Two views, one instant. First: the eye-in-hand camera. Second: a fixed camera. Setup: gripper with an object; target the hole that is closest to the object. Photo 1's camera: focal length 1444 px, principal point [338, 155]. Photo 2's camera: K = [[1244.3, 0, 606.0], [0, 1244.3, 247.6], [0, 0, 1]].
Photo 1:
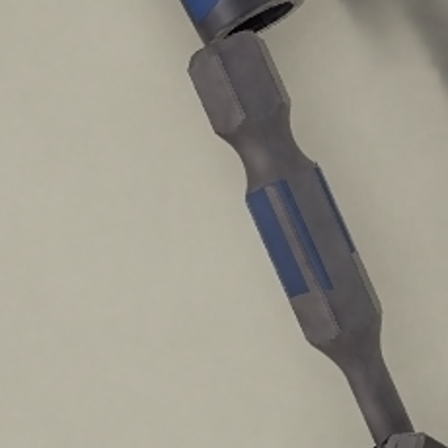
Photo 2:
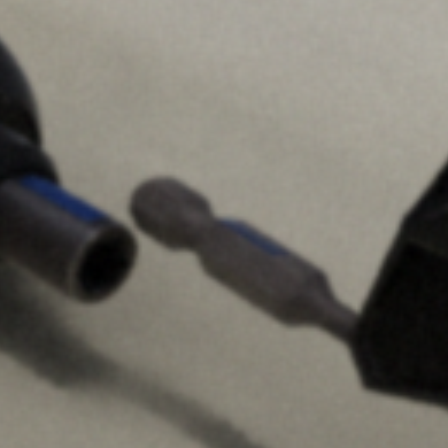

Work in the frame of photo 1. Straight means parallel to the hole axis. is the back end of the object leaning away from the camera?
yes

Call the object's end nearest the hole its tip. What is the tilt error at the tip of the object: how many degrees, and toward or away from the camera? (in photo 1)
4° toward the camera

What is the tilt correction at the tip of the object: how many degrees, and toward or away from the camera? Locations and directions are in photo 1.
4° away from the camera

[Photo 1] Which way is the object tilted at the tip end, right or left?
Right

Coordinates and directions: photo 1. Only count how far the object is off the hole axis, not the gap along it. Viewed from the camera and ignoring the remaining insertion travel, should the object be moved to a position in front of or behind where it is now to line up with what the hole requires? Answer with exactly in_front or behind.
behind

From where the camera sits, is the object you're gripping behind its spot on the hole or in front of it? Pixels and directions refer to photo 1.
In front

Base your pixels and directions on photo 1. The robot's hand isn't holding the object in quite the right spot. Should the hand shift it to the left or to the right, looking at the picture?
It should shift it to the right.
